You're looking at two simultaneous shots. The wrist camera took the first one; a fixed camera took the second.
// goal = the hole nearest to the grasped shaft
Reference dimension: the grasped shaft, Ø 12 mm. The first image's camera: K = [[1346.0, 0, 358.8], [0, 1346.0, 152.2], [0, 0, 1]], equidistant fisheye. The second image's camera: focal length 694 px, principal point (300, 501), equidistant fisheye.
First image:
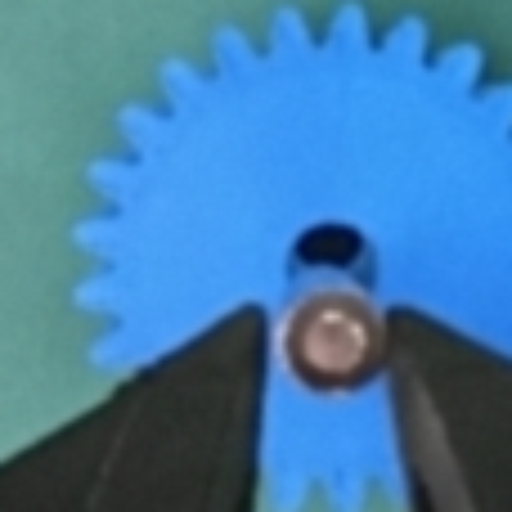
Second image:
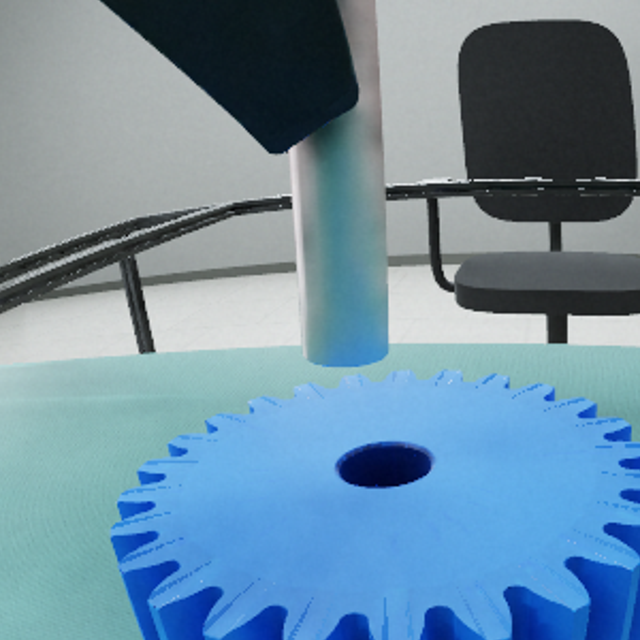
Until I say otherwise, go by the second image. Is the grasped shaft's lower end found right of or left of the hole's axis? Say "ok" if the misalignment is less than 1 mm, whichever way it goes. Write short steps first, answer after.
Leading end at (345, 354), hole at (385, 463)
Gap along the axis ≈ 16.4 mm
Pushed straight in, it lands at (358, 459)
Its miss has a component of 26.0 px left
Scale that way ≈ 6.82 px/mm
Offset = 26.0 / 6.82 = 3.8 mm
=> Left

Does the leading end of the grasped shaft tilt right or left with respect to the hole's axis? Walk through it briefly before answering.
Leading end at (345, 354)
30 mm back along its center line: (335, 134)
If it were straight, that would be at (316, 136)
The difference has a component of 18.7 px right
At about 7.92 px/mm, that's 18.7 / 7.92 = 2.4 mm
Its tail end leans asin(2.4 / 30) = 5° that way, so its leading end points left
=> Left

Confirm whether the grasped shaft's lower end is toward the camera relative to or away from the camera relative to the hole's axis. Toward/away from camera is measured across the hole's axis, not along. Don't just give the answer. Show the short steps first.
Leading end at (345, 354), hole at (385, 463)
Gap along the axis ≈ 16.4 mm
Pushed straight in, it lands at (358, 459)
Its miss has a component of 6.3 px away from the camera
Scale that way ≈ 3.08 px/mm
Offset = 6.3 / 3.08 = 2.0 mm
=> Away

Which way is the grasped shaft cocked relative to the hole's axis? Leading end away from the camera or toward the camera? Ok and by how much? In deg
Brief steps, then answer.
If it were straight, the grasped shaft would be seen about 72° from end-on
It's seen about 71° from end-on
Its tail end leans 72 - 71 = 1° toward the camera, so its leading end points away from the camera
=> Away, 1°

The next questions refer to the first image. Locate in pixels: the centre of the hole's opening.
(332, 266)

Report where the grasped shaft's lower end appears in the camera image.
(321, 307)

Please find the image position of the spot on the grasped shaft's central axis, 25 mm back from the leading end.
(326, 322)

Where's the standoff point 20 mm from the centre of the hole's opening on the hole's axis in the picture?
(335, 284)

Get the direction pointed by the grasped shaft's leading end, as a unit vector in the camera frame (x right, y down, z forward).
[-0.05, 0.04, 1.00]

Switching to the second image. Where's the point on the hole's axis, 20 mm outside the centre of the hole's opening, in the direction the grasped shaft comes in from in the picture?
(371, 330)

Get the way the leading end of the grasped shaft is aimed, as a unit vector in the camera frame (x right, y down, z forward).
[0.06, 0.86, 0.51]

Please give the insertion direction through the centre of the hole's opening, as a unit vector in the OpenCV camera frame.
[0.14, 0.86, 0.49]

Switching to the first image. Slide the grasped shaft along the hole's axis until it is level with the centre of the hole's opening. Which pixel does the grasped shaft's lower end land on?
(320, 291)

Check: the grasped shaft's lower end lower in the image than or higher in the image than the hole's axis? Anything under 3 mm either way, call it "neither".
Lower

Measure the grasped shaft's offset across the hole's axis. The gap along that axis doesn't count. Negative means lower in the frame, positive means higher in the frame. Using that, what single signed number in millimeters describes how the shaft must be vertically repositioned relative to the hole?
+3.9 mm
